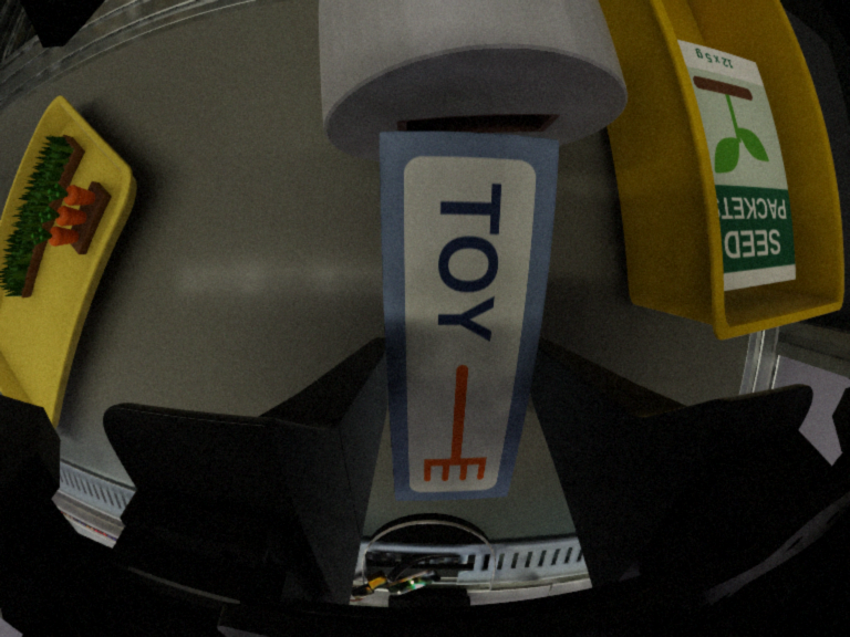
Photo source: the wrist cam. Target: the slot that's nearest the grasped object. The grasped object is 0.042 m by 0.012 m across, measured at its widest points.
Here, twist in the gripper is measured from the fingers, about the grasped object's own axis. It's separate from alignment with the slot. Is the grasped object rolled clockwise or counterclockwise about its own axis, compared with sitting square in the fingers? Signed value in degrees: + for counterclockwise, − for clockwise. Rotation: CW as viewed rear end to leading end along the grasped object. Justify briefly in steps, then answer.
Across its leading end, its midline runs from [381, 132] to [551, 140]
Square in the fingers, that would run from [381, 133] to [552, 140]
So it's rolled about 0°
So: 0

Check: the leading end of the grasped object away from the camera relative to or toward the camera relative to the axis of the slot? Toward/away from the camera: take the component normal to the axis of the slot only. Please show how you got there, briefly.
Leading end at [469, 133], slot at [477, 124]
Gap along the axis ≈ 12.8 mm
Pushed straight in, it lands at [462, 87]
Its miss has a component of 38.0 px toward the camera
Scale that way ≈ 1.31 px/mm
Offset = 38.0 / 1.31 = 29.0 mm
So: Toward

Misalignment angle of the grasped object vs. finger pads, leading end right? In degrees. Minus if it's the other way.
0

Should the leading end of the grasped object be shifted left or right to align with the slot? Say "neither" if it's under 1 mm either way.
Right

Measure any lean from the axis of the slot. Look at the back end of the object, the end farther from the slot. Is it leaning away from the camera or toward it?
Away

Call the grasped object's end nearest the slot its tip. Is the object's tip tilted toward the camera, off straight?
Yes.

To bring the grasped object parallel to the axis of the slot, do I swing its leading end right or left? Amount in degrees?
Left, 9°

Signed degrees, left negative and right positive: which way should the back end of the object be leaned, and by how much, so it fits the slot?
+9°

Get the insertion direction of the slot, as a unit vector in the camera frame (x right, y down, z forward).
[-0.12, -0.98, -0.14]

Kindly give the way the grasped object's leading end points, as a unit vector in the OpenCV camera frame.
[0.01, -0.91, -0.42]

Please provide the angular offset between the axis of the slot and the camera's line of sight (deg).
70°

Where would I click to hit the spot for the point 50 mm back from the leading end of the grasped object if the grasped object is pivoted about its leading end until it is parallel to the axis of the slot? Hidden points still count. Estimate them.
[493, 338]
